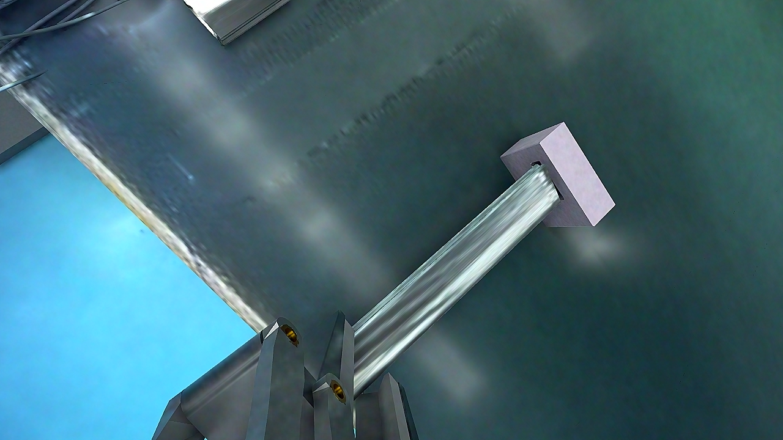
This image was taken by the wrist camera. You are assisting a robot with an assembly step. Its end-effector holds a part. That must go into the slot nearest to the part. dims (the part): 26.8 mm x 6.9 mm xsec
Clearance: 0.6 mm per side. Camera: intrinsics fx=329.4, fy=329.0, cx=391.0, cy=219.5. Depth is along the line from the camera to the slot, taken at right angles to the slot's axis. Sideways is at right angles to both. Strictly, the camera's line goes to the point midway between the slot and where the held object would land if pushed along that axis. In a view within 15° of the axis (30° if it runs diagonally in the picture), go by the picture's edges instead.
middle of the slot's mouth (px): (547, 181)
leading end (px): (548, 183)
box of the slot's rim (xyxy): [529, 160, 564, 201]
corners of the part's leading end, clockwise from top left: (534, 164), (544, 163), (561, 202), (551, 201)
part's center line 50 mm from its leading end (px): (489, 237)
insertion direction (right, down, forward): [0.75, -0.61, 0.24]
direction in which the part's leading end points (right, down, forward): [0.75, -0.61, 0.25]
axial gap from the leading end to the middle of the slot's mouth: 3.1 mm
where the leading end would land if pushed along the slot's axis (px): (551, 180)
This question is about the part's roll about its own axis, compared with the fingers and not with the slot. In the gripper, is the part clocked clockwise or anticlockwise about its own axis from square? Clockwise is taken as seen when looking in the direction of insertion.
clockwise
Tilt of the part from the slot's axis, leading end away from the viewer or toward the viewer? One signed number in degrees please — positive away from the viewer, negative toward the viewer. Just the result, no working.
1
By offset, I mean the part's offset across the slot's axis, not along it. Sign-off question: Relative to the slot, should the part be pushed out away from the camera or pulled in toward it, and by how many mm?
Out away from the camera, 3.3 mm
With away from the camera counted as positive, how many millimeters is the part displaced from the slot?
-3.3 mm
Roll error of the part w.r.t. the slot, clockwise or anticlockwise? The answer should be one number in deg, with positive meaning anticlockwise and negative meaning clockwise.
-12
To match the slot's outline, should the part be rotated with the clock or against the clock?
against
